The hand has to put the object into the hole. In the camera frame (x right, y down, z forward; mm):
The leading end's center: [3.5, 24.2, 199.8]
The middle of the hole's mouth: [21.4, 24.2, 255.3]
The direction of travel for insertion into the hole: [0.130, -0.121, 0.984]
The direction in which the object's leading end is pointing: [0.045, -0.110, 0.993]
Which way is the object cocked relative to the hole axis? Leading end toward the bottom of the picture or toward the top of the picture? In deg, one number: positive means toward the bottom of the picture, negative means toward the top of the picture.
1

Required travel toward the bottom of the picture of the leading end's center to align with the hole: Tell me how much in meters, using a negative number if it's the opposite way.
0.007

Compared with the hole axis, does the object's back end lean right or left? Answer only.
Right

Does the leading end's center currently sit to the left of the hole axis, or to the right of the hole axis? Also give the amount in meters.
0.011 m left
